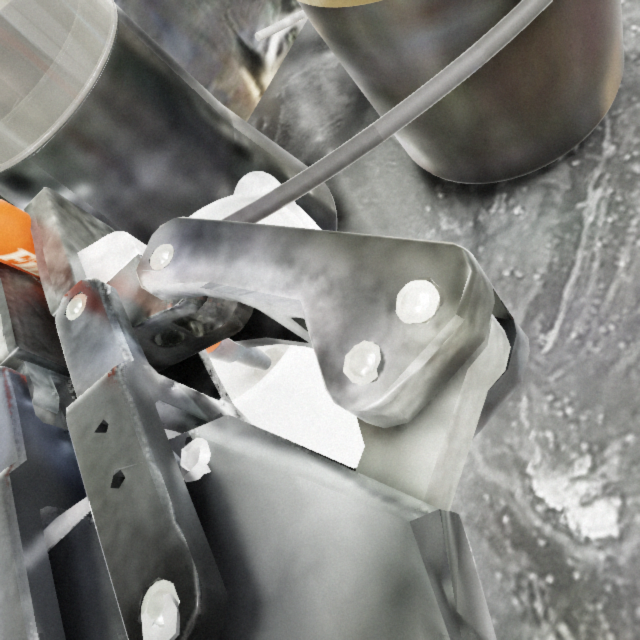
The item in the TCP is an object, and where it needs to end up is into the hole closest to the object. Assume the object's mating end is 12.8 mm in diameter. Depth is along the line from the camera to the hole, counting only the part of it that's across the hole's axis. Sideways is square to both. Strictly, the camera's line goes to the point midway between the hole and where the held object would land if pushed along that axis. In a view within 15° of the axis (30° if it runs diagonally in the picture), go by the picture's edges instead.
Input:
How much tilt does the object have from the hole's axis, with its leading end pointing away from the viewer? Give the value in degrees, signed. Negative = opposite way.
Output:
4.7
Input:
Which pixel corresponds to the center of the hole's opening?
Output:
(270, 366)
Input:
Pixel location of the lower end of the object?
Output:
(268, 364)
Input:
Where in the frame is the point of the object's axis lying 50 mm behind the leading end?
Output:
(177, 319)
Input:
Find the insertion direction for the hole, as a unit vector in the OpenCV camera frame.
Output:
[0.49, 0.40, 0.78]
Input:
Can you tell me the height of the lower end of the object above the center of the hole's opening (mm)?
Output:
1.2 mm
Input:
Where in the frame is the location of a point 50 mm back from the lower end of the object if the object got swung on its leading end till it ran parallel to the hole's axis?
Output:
(174, 306)
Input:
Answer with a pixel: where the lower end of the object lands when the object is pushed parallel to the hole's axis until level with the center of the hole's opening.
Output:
(270, 365)
